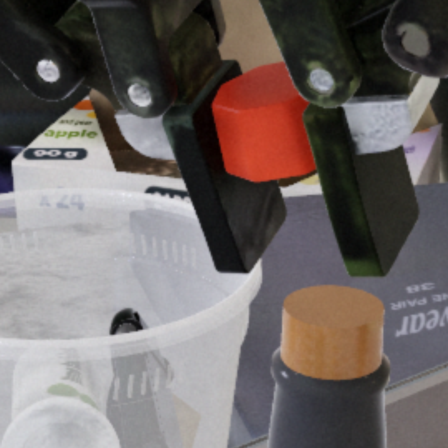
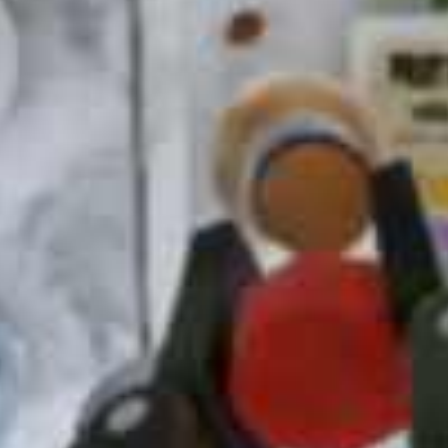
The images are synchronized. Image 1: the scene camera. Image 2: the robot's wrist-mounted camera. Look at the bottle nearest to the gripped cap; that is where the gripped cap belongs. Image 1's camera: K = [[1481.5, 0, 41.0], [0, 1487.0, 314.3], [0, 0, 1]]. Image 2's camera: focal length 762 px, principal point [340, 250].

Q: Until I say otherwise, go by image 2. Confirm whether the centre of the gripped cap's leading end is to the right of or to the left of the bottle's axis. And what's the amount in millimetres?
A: 2.4 mm left

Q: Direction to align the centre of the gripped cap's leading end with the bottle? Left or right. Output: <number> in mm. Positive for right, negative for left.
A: 2.4

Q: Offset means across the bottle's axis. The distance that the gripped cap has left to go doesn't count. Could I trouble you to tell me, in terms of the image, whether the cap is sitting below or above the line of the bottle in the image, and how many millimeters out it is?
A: Below, 11.6 mm

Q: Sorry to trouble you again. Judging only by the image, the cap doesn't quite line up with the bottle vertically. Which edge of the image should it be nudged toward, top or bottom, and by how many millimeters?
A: Top, 11.6 mm

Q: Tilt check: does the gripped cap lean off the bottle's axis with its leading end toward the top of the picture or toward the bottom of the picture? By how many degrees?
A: 14° up

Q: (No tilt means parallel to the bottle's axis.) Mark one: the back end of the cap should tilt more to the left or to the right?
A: right

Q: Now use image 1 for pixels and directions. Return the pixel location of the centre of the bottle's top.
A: [333, 305]

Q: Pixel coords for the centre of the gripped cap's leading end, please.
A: [289, 152]

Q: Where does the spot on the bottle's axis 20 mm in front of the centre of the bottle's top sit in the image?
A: [338, 213]

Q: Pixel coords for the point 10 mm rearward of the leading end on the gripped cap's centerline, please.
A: [276, 103]

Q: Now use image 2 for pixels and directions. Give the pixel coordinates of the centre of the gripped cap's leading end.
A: [327, 329]

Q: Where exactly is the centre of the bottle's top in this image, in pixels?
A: [318, 204]

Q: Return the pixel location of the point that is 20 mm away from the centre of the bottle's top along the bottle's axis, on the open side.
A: [332, 226]

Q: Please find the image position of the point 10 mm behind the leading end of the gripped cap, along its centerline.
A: [325, 372]

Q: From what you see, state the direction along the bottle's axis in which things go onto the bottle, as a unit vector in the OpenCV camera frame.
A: [-0.13, -0.22, 0.97]

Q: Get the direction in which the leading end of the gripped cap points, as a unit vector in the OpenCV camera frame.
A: [0.01, -0.44, 0.90]

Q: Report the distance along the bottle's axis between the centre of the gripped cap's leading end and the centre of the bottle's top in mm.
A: 34.6 mm

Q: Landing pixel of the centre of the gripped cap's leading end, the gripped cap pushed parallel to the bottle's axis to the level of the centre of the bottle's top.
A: [305, 268]

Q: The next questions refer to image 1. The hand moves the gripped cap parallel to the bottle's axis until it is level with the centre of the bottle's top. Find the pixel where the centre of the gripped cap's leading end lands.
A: [283, 317]
